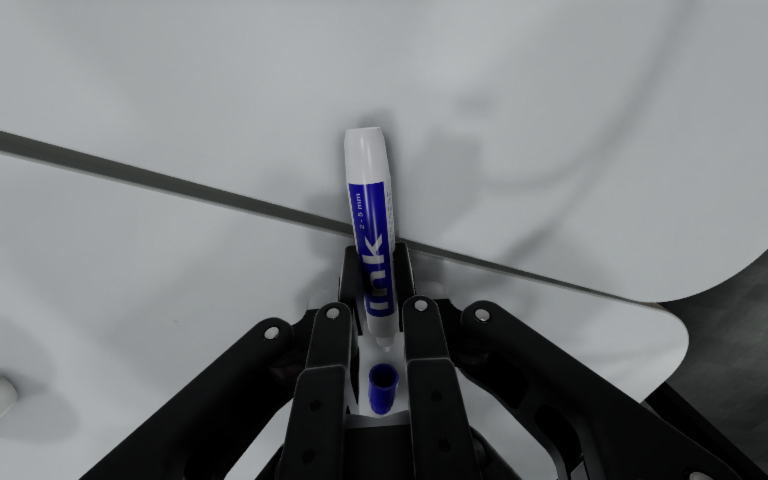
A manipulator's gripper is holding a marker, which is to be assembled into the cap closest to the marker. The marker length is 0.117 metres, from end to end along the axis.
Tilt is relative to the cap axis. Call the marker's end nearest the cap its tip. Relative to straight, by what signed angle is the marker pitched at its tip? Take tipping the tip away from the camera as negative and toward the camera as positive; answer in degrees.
-2.7°
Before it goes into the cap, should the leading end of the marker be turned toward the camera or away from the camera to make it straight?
toward
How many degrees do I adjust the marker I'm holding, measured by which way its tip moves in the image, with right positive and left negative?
-8.7°
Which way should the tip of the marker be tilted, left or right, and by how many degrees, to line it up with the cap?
Left, 8.7 degrees
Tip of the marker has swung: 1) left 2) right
2
